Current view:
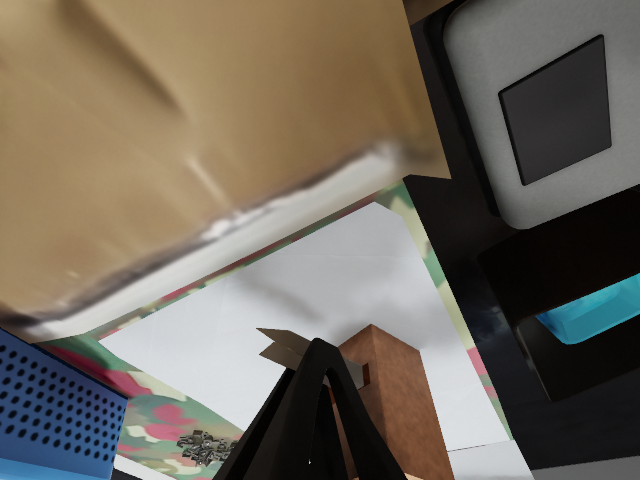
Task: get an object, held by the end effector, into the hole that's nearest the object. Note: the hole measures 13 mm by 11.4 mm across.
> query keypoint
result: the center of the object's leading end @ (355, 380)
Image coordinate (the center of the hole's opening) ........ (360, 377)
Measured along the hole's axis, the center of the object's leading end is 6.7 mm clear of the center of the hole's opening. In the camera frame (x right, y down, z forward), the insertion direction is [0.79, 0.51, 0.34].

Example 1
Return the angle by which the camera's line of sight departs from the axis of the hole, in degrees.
51.4 deg
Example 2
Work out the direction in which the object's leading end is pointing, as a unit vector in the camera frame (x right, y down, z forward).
[0.79, 0.51, 0.35]
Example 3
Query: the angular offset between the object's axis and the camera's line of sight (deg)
52.1 deg
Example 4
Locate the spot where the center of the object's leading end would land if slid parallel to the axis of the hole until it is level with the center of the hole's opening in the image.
(364, 385)
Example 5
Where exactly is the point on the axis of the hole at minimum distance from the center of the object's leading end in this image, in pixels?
(351, 373)
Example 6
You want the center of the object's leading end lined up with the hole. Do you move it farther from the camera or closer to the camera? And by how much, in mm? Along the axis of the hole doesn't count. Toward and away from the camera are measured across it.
Farther, 5.0 mm
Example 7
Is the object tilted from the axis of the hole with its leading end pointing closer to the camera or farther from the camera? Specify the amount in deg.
Farther, 0.1 deg
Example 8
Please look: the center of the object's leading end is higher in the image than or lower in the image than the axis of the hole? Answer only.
Lower
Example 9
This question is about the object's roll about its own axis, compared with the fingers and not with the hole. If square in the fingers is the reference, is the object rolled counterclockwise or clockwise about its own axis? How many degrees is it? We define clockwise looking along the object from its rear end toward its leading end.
Counterclockwise, 0.1 deg
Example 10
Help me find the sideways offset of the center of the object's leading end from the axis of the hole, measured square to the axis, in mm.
5.5 mm
